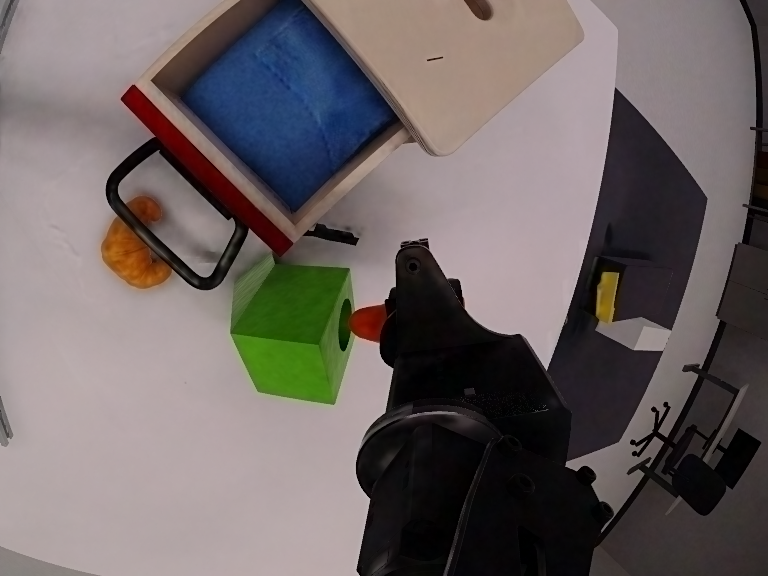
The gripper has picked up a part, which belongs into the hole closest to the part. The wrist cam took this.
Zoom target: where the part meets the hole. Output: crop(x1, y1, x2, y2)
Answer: crop(300, 250, 440, 390)
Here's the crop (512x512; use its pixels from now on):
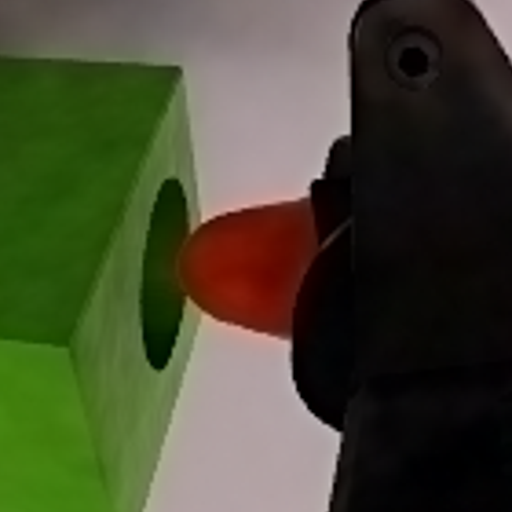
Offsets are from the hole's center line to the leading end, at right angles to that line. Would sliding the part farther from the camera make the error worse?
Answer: No
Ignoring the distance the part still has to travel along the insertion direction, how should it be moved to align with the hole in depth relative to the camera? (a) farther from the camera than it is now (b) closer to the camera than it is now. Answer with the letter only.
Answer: a
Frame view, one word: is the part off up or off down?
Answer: up
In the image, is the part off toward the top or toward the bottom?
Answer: Top
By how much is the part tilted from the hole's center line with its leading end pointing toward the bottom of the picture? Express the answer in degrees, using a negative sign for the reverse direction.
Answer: 0.7
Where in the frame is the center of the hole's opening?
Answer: (165, 274)
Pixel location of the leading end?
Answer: (177, 263)
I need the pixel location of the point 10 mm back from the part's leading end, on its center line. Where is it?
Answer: (246, 268)
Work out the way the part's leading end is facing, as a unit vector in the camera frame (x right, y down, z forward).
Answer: [-0.99, -0.06, 0.12]
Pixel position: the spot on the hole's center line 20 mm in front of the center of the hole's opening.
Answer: (288, 285)
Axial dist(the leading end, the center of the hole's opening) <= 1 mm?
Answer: no
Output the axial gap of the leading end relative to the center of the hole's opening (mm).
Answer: 7.3
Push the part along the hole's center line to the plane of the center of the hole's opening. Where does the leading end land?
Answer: (128, 258)
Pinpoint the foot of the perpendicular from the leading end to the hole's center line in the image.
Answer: (210, 278)
